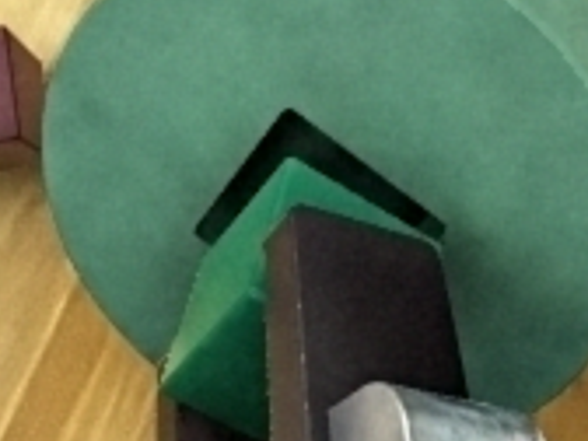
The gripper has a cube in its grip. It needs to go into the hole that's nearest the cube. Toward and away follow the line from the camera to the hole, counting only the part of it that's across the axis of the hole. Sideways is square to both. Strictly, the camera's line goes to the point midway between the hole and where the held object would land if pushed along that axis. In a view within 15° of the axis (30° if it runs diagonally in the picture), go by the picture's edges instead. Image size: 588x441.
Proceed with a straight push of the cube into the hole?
No. Tilt the cube's tail end 10° left and 7° toward the camera, pivoting on its leading end. Shift the cube 2.0 mm left and 2.7 mm away from the camera. Then guide it straight in.
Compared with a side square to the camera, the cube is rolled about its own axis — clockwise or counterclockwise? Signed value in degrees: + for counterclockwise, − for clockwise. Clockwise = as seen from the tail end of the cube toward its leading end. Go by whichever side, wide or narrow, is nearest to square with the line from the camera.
-24
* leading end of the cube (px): [319, 250]
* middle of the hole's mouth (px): [314, 230]
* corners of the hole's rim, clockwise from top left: [287, 104], [449, 227], [337, 339], [191, 232]
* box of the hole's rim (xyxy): [191, 104, 449, 339]
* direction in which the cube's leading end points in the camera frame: [0.17, -0.68, 0.71]
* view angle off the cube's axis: 45°
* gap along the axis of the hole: 7.4 mm
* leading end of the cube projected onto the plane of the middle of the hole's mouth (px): [333, 223]
